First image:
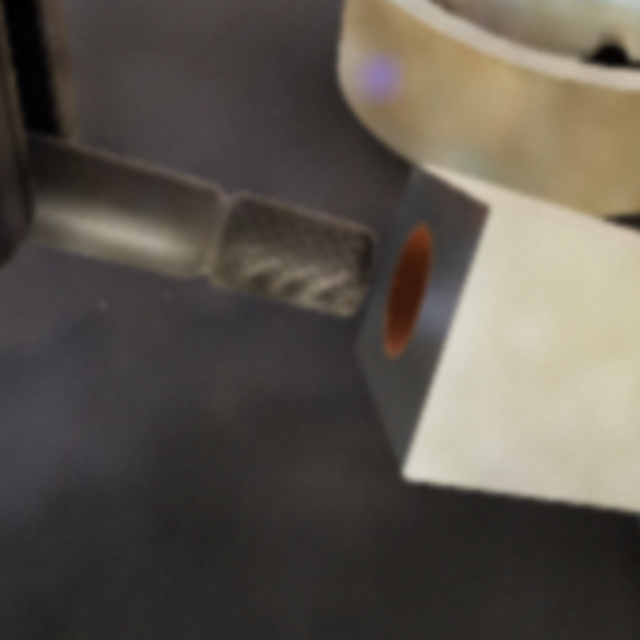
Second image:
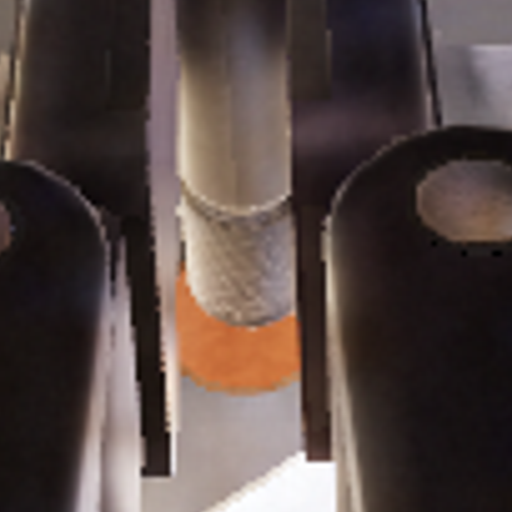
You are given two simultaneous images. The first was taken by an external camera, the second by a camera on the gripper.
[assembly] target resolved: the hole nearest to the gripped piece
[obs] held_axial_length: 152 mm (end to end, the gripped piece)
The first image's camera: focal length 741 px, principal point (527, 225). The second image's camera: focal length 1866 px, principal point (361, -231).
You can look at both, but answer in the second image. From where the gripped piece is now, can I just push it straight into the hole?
Yes. It's lined up and straight, so slide it straight in.
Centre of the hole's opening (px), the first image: (406, 289)
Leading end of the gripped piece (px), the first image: (363, 273)
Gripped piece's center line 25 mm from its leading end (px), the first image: (89, 201)
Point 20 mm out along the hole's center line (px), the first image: (202, 238)
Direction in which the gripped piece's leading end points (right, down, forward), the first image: [0.88, 0.28, 0.38]
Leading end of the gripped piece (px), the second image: (249, 282)
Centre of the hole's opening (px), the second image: (247, 313)
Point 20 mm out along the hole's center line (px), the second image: (233, 157)
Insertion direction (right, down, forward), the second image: [0.01, 0.75, 0.67]
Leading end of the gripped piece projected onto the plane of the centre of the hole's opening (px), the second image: (252, 316)
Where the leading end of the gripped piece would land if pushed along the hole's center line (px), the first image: (407, 284)
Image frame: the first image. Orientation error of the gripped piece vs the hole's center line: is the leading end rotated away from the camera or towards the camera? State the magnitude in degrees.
Towards, 1°
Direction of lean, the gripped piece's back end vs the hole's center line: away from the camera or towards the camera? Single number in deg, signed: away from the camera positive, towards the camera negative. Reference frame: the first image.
1
